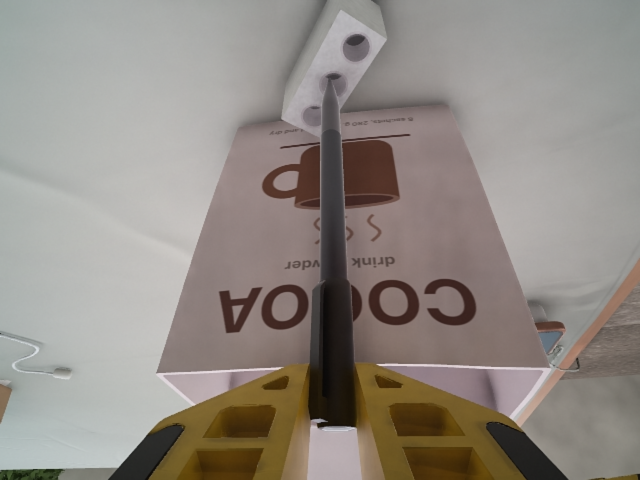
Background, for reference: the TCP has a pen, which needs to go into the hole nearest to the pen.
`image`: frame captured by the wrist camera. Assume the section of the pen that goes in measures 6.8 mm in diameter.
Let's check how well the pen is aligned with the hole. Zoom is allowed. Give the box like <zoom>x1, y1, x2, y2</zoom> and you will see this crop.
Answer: <zoom>270, 40, 370, 140</zoom>
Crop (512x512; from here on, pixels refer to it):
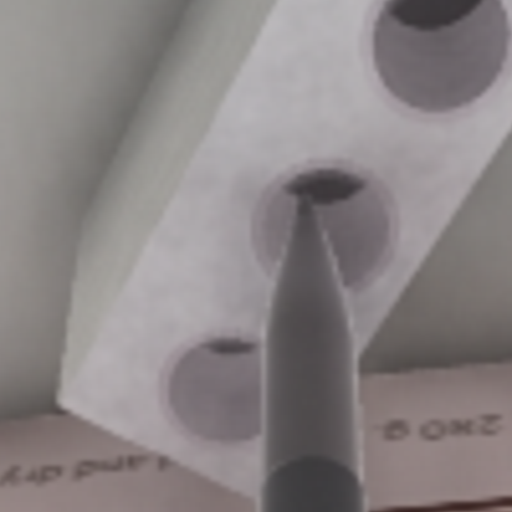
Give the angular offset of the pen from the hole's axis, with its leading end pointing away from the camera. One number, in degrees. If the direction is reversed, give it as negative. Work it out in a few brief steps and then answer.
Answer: If it were straight, the pen would be seen about 27° from end-on
It's seen about 32° from end-on
Its rear end leans 32 - 27 = 5° away from the camera, so its leading end points towards the camera
=> -5
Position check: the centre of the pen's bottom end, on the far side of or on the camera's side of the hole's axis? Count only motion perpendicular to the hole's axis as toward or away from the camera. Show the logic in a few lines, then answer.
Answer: Leading end at [305, 196], hole at [325, 231]
Gap along the axis ≈ 0.0 mm
Pushed straight in, it lands at [305, 196]
Its miss has a component of 35.2 px towards the camera
Scale that way ≈ 10.38 px/mm
Offset = 35.2 / 10.38 = 3.4 mm
=> camera's side
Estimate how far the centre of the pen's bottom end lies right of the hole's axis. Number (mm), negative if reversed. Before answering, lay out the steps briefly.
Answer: Leading end at [305, 196], hole at [325, 231]
Gap along the axis ≈ 0.0 mm
Pushed straight in, it lands at [305, 196]
Its miss has a component of 19.4 px left
Scale that way ≈ 10.75 px/mm
Offset = 19.4 / 10.75 = 1.8 mm
=> -1.8
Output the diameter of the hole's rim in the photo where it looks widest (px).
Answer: 127 px
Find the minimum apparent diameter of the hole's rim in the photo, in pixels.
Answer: 121 px
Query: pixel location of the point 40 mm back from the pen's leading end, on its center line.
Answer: [309, 485]
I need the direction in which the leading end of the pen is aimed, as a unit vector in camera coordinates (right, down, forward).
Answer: [0.01, -0.83, 0.56]
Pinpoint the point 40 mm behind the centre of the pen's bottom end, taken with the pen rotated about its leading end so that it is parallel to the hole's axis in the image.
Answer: [307, 452]
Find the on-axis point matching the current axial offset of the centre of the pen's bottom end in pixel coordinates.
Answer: [325, 231]
